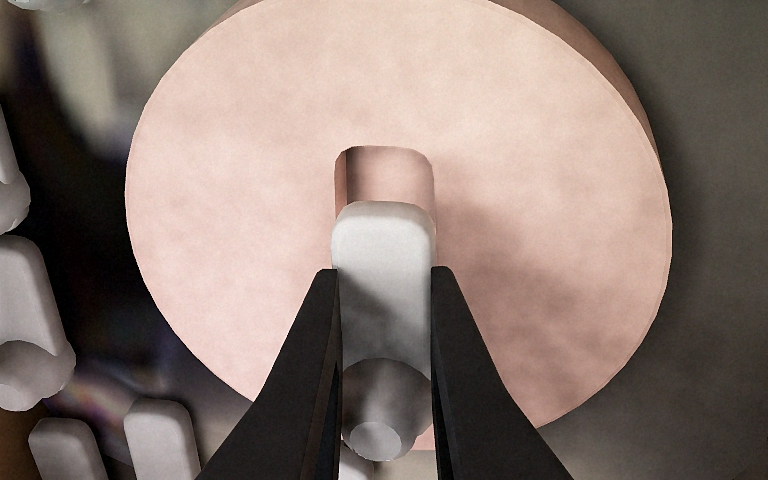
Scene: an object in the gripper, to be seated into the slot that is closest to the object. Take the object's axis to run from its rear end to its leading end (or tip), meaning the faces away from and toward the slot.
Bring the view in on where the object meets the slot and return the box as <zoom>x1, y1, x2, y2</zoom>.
<zoom>170, 20, 630, 480</zoom>
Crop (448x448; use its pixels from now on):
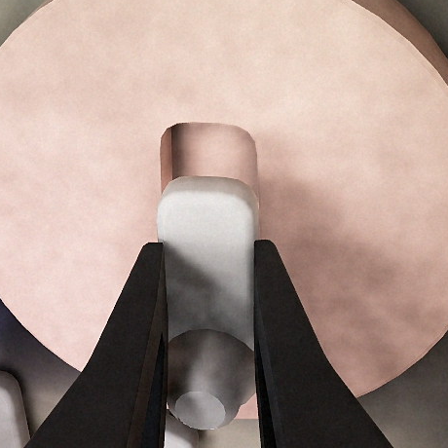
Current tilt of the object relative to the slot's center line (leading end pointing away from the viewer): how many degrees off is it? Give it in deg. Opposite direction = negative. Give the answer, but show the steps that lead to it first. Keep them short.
If it were straight, the object would be seen about 38° from end-on
It's seen about 36° from end-on
Its rear end leans 38 - 36 = 2° toward the viewer, so its leading end points away from the viewer
Answer: 2
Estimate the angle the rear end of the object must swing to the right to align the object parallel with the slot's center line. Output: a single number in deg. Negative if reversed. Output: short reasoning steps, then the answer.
Leading end at (214, 283)
10 mm back along its center line: (205, 316)
If it were straight, that would be at (205, 318)
The difference has a component of 0.6 px to the left
At about 5.7 px/mm, that's 0.6 / 5.7 = 0.1 mm
Its rear end leans asin(0.1 / 10) = 1° that way, so its leading end points to the right
Answer: 1
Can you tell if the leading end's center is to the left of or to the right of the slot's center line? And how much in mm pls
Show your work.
Leading end at (214, 283), slot at (210, 229)
Gap along the axis ≈ 20.0 mm
Pushed straight in, it lands at (228, 225)
Its miss has a component of 16.5 px to the right
Scale that way ≈ 4.84 px/mm
Offset = 16.5 / 4.84 = 3.4 mm
Answer: Right, 3.4 mm
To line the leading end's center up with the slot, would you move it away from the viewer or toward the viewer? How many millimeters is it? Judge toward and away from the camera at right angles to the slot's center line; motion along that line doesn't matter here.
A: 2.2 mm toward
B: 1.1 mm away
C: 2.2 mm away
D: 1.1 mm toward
C
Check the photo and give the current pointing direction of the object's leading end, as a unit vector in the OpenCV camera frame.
[0.16, -0.50, 0.85]
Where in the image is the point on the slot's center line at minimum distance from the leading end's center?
(194, 287)
